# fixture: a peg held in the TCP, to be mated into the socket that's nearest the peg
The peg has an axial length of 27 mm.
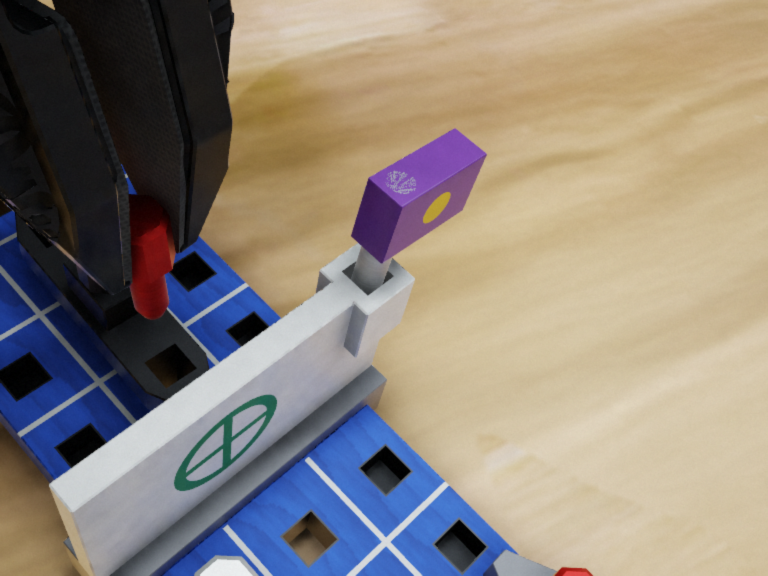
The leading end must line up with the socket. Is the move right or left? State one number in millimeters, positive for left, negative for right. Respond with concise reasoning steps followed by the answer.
Leading end at [153, 311], socket at [170, 365]
Gap along the axis ≈ 20.3 mm
Pushed straight in, it lands at [158, 364]
Its miss has a component of 12.1 px left
Scale that way ≈ 4.99 px/mm
Offset = 12.1 / 4.99 = 2.4 mm
Answer: -2.4

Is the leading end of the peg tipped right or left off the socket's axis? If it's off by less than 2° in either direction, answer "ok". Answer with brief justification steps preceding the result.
Leading end at [153, 311]
20 mm back along its center line: [139, 242]
If it were straight, that would be at [147, 247]
The difference has a component of 8.0 px left
At about 6.11 px/mm, that's 8.0 / 6.11 = 1.3 mm
Its upper end leans asin(1.3 / 20) = 4° that way, so its leading end points right
Answer: right
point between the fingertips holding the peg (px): [148, 263]
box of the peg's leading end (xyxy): [139, 300, 167, 322]
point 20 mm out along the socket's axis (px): [167, 313]
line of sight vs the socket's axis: 29°
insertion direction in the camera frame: [-0.16, 0.56, 0.81]
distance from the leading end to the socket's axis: 2.5 mm
